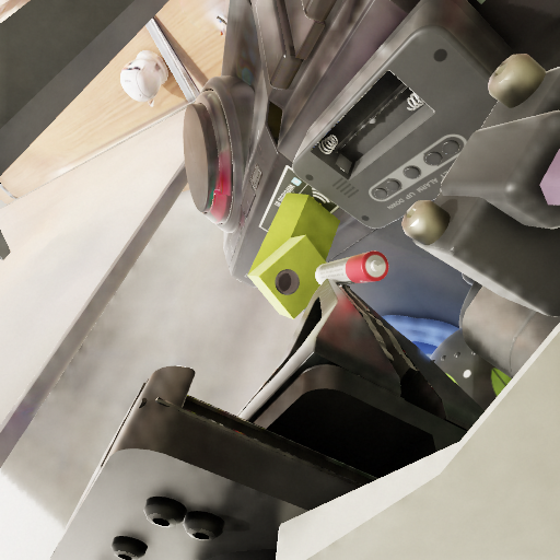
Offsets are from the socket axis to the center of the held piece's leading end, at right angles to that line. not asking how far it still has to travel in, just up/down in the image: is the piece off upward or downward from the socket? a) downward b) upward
b
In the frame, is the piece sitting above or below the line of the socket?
Above
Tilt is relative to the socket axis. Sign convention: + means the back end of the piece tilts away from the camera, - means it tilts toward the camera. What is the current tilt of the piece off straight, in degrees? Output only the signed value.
-3
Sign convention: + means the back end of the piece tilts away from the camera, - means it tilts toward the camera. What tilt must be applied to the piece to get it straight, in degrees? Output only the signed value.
+3
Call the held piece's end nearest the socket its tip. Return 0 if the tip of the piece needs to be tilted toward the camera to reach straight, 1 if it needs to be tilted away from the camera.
0
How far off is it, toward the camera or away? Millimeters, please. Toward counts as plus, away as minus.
-8 mm
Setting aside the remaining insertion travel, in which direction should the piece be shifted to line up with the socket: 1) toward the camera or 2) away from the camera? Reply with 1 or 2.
1
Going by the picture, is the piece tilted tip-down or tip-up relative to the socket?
tip-down
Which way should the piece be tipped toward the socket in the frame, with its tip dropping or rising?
rising
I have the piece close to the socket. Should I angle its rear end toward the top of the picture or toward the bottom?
Bottom
